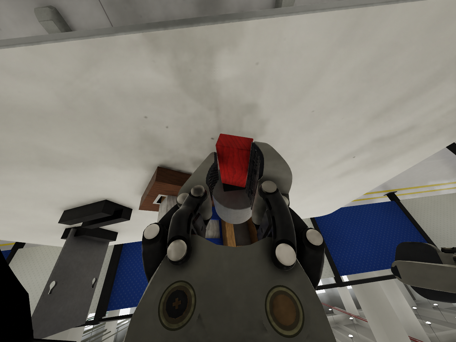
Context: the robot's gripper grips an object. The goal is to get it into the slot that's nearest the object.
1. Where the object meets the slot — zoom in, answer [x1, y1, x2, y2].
[180, 130, 280, 230]
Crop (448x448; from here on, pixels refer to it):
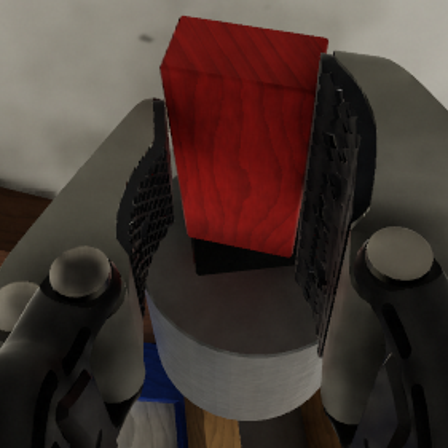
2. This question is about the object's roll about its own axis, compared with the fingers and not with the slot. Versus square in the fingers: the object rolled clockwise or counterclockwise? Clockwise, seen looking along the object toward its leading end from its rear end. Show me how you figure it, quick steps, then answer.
Across its leading end, its midline runs from (189, 229) to (293, 250)
Square in the fingers, that would run from (187, 238) to (293, 241)
So it's rolled about 12° clockwise
=> clockwise
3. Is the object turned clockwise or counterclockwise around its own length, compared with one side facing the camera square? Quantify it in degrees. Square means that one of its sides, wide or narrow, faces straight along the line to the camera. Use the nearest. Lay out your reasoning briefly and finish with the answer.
Across its leading end, its midline runs from (189, 229) to (293, 250)
Square to the camera, that would run from (187, 238) to (293, 241)
So it's rolled about 11° clockwise
=> 11° clockwise
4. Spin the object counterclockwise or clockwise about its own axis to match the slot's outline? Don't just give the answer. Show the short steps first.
Across its leading end, its midline runs from (189, 229) to (293, 250)
Matched to the slot, that would run from (187, 246) to (293, 234)
So it's rolled about 21° clockwise
=> counterclockwise
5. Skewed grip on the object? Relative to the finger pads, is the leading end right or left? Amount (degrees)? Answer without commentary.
0°
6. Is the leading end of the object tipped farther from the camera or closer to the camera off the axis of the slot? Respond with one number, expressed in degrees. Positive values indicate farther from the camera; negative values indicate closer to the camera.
-1
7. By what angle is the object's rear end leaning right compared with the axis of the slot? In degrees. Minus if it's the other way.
-1
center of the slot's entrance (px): (254, 242)
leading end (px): (240, 240)
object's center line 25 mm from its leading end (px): (241, 186)
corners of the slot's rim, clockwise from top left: (189, 224), (310, 211), (322, 262), (195, 276)
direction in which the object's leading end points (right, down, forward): [0.02, 0.56, 0.83]
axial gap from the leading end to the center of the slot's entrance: 2.0 mm
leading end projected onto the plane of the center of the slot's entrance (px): (240, 243)
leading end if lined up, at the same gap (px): (254, 239)
